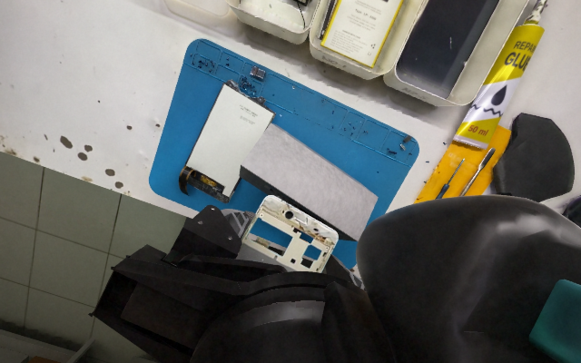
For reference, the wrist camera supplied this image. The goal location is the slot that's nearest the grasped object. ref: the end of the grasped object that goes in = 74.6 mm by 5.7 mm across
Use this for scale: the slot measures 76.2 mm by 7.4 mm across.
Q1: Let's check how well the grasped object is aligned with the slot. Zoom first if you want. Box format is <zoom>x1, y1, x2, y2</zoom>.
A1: <zoom>250, 140, 400, 290</zoom>
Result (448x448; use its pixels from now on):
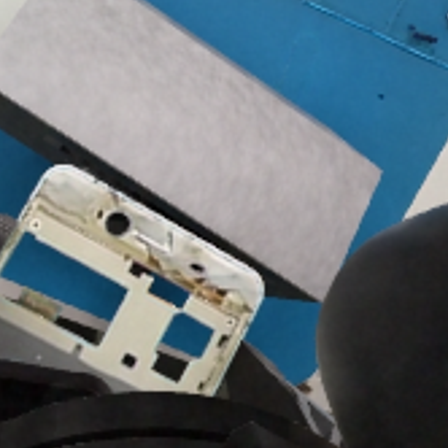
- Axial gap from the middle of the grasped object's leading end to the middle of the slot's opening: 4.8 mm
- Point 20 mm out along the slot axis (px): (130, 266)
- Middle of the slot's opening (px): (160, 211)
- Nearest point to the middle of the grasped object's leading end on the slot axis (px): (153, 224)

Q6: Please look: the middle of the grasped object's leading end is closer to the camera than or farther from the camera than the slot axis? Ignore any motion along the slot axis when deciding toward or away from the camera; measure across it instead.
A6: Closer
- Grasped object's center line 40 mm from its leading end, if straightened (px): (95, 342)
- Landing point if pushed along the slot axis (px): (172, 204)
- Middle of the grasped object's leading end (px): (164, 218)
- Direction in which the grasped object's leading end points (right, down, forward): [0.49, -0.86, 0.16]

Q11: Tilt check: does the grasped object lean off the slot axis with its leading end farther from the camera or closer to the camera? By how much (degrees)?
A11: Closer, 9°
